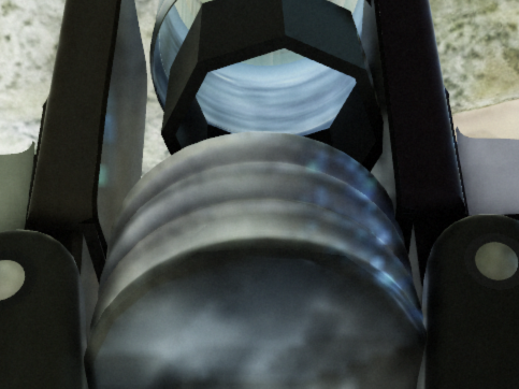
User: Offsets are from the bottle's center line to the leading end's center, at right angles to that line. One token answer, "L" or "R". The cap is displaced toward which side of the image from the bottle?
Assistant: L
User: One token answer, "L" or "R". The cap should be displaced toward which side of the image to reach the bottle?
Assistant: R
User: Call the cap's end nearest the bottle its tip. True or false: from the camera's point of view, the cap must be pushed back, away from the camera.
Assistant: False
